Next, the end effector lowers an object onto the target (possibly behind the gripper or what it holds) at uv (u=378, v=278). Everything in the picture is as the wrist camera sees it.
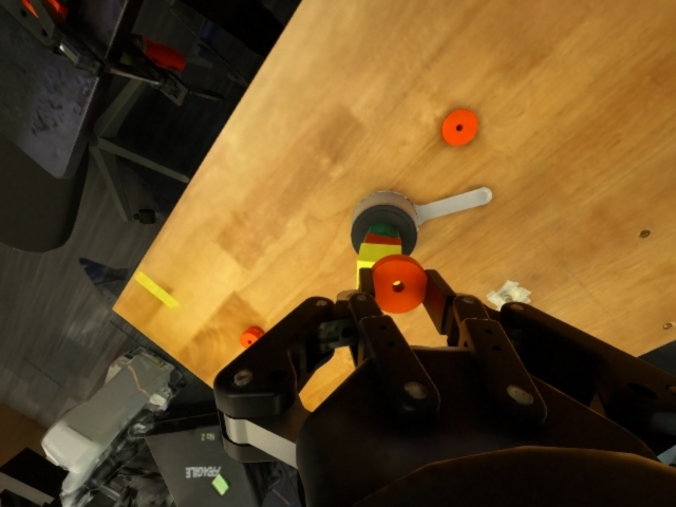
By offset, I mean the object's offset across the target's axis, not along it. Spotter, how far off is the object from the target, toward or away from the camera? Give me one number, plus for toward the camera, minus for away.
+18.0 mm
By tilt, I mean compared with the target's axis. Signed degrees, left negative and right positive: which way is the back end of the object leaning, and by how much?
+8°
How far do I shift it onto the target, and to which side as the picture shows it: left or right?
12.1 mm to the left
